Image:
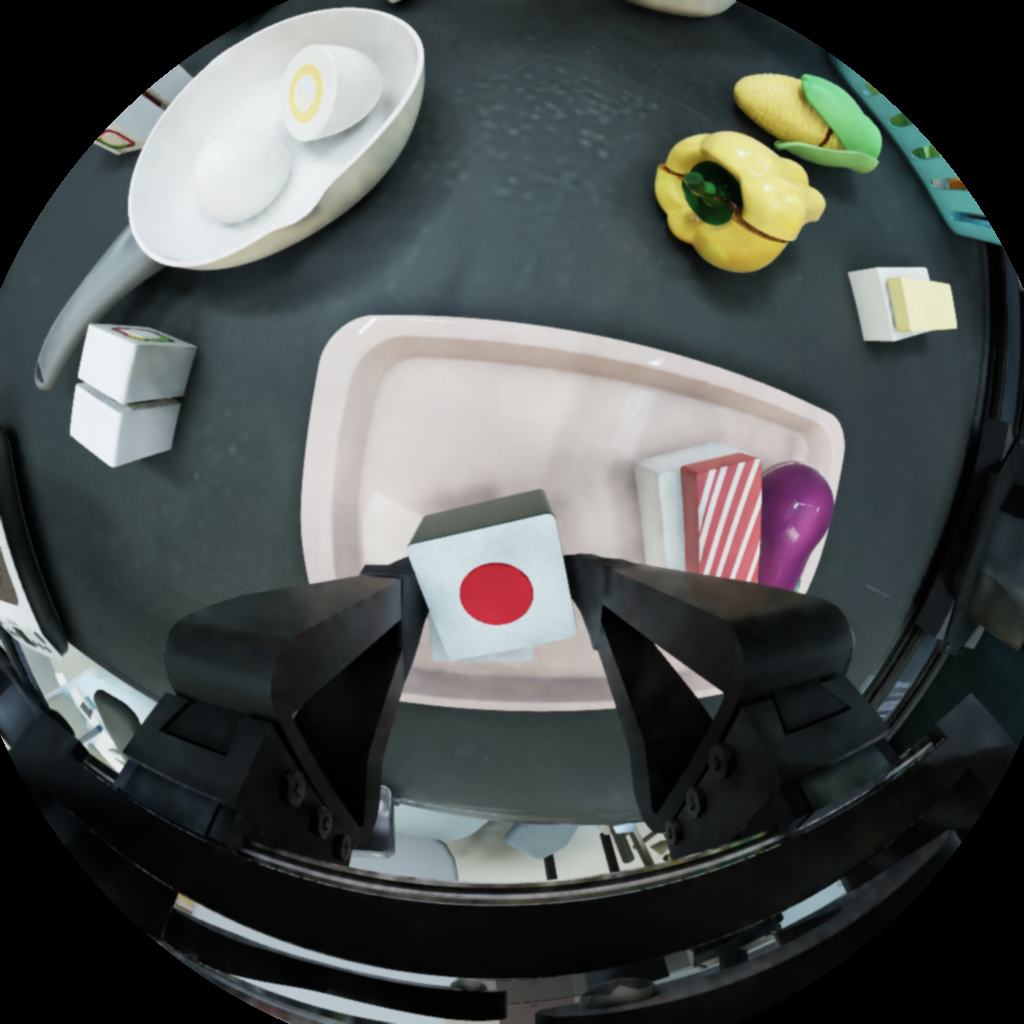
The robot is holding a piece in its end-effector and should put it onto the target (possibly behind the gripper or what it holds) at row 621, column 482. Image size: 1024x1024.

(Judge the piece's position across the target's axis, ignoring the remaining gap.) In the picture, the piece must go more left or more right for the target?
More left
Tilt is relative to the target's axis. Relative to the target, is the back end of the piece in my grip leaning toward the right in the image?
No
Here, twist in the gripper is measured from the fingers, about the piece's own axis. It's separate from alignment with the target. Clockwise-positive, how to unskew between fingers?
+13.2°
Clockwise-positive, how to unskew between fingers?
+13.2°
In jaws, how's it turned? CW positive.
-13.2°
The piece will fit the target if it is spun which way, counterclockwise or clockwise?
clockwise
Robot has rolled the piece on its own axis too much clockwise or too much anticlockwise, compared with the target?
anticlockwise
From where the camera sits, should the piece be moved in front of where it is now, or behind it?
behind
